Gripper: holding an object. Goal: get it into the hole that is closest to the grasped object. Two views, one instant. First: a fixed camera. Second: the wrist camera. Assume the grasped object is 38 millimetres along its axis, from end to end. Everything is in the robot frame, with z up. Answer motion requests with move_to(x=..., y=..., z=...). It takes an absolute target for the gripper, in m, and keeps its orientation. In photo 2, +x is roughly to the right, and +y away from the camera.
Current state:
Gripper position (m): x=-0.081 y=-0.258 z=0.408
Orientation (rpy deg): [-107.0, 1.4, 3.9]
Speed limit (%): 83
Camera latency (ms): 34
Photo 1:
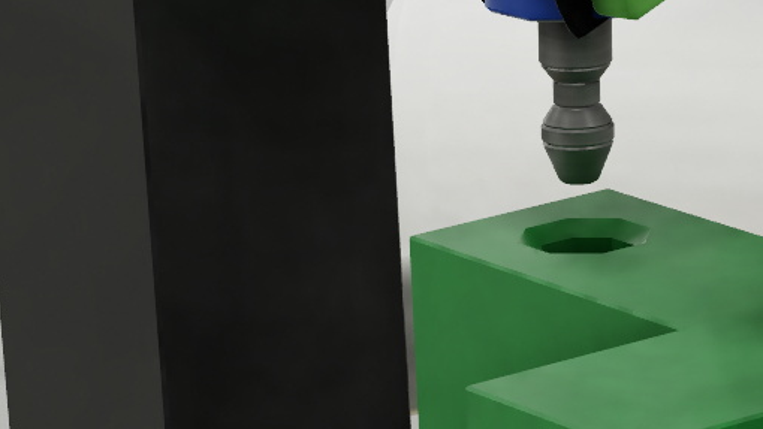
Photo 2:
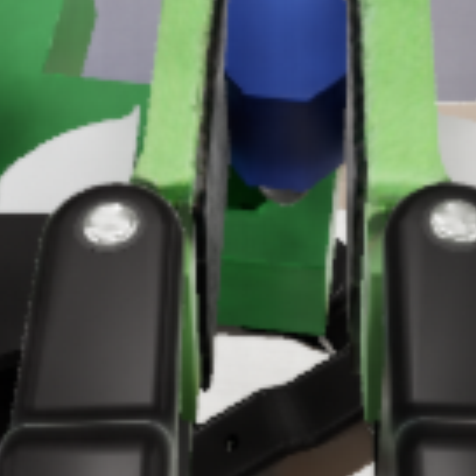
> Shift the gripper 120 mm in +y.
move_to(x=-0.081, y=-0.138, z=0.408)
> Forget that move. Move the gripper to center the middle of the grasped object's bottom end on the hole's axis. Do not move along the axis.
move_to(x=-0.087, y=-0.254, z=0.408)
